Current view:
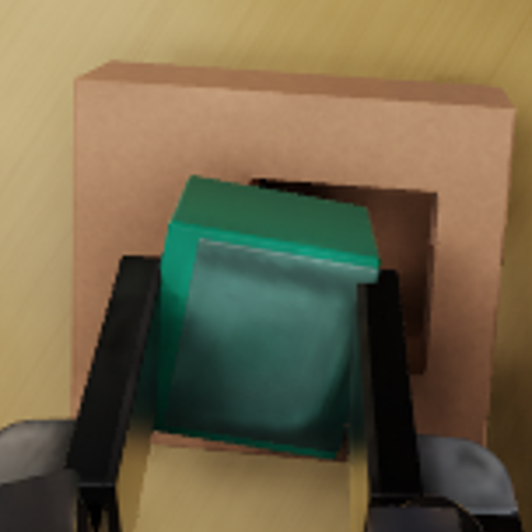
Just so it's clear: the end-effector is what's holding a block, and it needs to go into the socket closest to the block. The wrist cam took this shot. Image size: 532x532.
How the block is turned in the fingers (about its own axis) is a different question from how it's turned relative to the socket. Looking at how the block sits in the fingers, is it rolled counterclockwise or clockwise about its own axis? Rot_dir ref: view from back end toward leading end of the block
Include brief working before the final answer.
Across its leading end, its midline runs from (172,262) to (349,293)
Square in the fingers, that would run from (171,275) to (350,282)
So it's rolled about 8° clockwise
So: clockwise

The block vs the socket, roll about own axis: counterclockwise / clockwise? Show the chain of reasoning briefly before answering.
Across its leading end, its midline runs from (172,262) to (349,293)
Matched to the socket, that would run from (171,275) to (350,281)
So it's rolled about 9° clockwise
So: clockwise

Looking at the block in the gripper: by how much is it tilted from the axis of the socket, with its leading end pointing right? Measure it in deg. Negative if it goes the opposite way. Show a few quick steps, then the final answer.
Leading end at (261,278)
20 mm back along its center line: (256,330)
If it were straight, that would be at (242,330)
The difference has a component of 13.7 px right
At about 6.17 px/mm, that's 13.7 / 6.17 = 2.2 mm
Its back end leans asin(2.2 / 20) = 6° that way, so its leading end points left
So: -6

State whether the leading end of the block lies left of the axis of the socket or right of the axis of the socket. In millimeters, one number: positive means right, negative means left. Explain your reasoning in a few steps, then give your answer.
Leading end at (261,278), socket at (338,278)
Gap along the axis ≈ 8.7 mm
Pushed straight in, it lands at (268,259)
Its miss has a component of 72.7 px left
Scale that way ≈ 5.11 px/mm
Offset = 72.7 / 5.11 = 14.2 mm
So: -14.2

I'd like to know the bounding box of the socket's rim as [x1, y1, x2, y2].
[241, 177, 440, 376]

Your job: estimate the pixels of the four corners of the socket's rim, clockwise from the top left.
(248,177), (440,192), (426,376), (241,360)

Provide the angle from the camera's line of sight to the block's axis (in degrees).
24

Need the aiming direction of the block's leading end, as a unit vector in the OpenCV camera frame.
[-0.05, -0.15, 0.99]

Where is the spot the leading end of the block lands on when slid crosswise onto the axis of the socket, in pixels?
(335,297)
